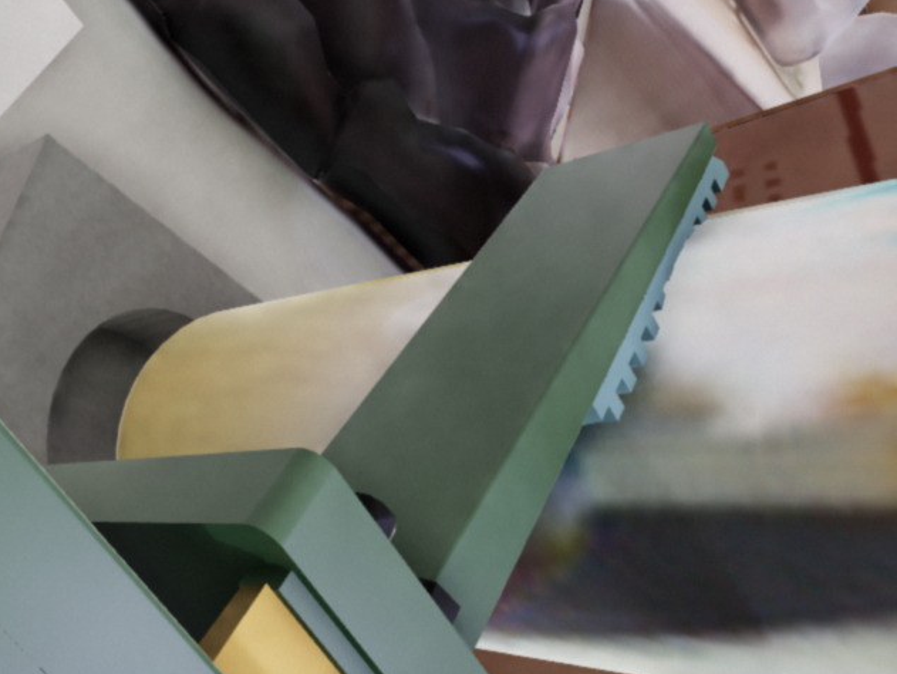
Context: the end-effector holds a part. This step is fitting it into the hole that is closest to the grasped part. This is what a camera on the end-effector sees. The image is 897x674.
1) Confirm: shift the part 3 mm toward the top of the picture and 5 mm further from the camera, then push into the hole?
No. That move goes the wrong way. Swing the part's back end 6° toward the top of the picture and 9° further from the camera, pivoting on its leading end. Move the part 3 mm toward the top of the picture and 5 mm nearer to the camera. Then push it straight in.
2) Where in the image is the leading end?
(234, 452)
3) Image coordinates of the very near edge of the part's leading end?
(112, 472)
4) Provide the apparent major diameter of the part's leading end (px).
280
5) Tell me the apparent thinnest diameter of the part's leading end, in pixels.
223
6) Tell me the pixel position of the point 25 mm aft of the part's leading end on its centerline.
(316, 452)
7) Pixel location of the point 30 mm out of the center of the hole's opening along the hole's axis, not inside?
(277, 429)
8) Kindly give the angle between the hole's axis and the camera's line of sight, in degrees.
42
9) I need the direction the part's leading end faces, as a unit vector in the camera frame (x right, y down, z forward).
[-0.69, 0.13, 0.72]
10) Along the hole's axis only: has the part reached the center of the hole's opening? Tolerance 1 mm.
no
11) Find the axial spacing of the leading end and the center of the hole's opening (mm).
14
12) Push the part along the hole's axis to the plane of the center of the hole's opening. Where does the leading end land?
(188, 460)
